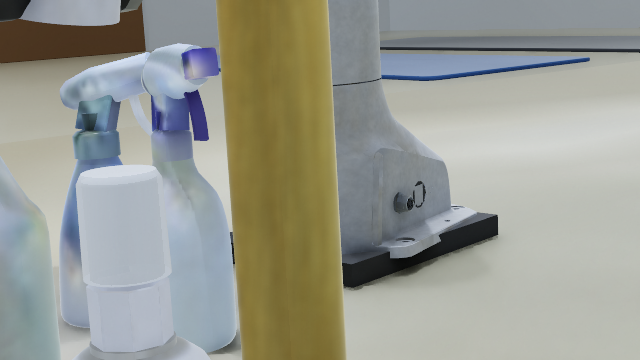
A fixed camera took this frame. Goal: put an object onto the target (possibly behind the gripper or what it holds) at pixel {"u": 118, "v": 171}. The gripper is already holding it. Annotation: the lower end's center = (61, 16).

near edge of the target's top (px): (119, 177)
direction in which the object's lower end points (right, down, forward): [-0.11, 0.96, 0.27]
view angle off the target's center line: 81 degrees
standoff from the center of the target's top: 31.8 mm
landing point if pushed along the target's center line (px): (77, 178)
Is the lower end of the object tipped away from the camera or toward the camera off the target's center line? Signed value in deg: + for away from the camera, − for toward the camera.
8
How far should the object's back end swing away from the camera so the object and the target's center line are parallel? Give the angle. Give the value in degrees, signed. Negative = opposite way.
8
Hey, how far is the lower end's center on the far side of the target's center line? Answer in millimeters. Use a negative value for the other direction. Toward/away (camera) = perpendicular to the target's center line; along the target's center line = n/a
-5.4
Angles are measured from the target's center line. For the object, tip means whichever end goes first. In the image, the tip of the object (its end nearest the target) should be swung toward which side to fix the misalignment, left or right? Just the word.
right
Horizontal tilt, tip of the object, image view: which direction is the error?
Left
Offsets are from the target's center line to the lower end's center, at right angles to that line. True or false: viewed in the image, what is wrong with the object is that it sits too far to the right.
False
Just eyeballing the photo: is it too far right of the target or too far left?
It's too far left.
